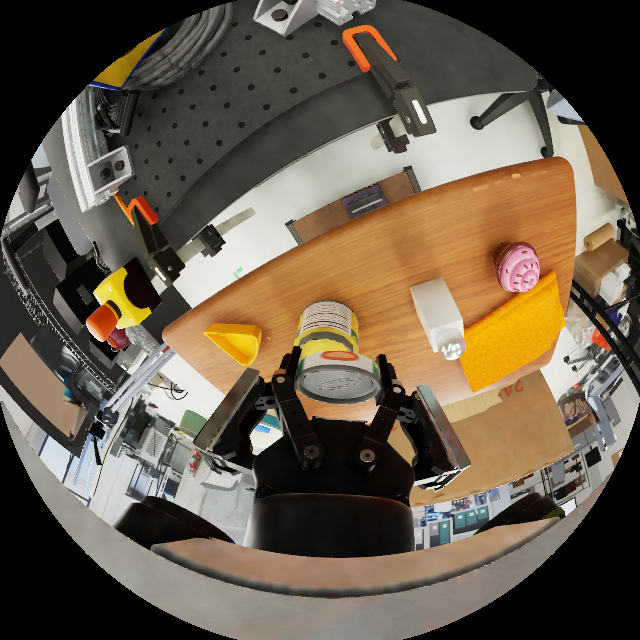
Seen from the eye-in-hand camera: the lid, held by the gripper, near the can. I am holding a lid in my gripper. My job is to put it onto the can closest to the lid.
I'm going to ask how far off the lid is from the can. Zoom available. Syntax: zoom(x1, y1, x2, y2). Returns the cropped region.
zoom(260, 250, 440, 430)
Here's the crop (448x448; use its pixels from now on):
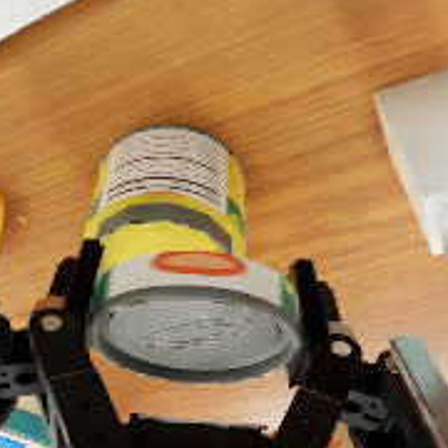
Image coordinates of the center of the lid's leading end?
(196, 306)
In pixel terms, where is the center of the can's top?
(161, 271)
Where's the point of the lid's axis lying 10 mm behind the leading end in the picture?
(193, 335)
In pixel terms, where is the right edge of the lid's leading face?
(296, 313)
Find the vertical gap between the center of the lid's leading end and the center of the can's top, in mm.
31.6 mm
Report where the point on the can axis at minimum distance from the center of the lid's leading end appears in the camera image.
(153, 342)
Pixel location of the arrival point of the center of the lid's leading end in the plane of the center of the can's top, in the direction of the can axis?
(200, 233)
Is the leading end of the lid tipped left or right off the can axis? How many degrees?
0 degrees
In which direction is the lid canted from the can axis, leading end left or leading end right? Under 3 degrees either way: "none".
none
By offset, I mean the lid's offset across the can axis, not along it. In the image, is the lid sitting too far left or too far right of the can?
Right
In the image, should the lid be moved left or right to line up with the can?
Left
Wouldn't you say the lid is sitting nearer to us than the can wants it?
Yes
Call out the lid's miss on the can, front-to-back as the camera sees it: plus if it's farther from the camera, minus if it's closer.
-22.2 mm
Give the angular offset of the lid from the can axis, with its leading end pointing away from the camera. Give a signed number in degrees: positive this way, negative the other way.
-9
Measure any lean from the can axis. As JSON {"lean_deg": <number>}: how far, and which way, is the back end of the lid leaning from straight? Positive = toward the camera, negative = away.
{"lean_deg": -9}
